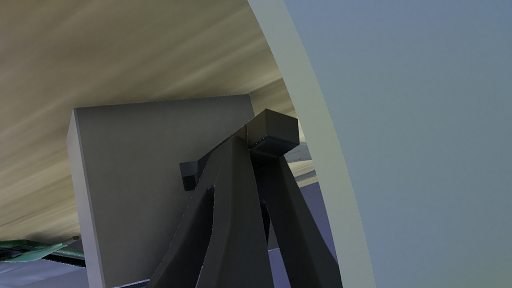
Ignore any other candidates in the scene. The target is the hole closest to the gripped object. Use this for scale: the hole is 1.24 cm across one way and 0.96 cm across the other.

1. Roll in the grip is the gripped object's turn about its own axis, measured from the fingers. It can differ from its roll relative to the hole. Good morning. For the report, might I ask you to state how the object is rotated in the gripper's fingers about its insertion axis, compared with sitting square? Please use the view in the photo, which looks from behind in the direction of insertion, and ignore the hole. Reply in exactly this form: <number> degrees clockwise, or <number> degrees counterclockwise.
6 degrees counterclockwise
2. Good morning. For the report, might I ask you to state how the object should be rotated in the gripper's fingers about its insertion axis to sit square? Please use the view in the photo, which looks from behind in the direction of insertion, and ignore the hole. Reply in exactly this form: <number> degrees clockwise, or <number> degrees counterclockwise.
6 degrees clockwise
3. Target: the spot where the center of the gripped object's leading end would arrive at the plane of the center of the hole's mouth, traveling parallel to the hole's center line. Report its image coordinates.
(207, 178)
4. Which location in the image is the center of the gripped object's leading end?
(211, 175)
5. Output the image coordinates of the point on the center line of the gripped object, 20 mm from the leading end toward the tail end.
(245, 152)
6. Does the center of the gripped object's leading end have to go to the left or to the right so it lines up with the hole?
left
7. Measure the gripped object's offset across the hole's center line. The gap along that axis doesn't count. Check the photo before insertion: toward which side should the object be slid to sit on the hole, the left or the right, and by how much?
The left, 3 mm
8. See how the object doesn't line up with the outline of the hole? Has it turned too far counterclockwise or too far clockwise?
clockwise
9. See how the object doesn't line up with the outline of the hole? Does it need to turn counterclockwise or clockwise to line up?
counterclockwise
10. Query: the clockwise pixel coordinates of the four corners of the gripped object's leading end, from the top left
(196, 160), (226, 167), (226, 190), (196, 184)
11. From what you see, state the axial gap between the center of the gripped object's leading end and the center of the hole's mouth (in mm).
4
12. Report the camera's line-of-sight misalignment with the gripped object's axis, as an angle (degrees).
37
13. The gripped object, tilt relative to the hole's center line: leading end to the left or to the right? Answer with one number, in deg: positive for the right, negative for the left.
-11
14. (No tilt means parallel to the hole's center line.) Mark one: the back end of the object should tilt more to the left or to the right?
left
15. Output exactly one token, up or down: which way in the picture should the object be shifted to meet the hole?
up
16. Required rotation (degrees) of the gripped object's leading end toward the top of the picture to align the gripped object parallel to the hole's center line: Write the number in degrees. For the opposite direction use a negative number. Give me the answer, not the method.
8
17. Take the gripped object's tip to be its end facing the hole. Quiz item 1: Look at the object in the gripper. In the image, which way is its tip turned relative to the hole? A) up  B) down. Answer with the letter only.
B
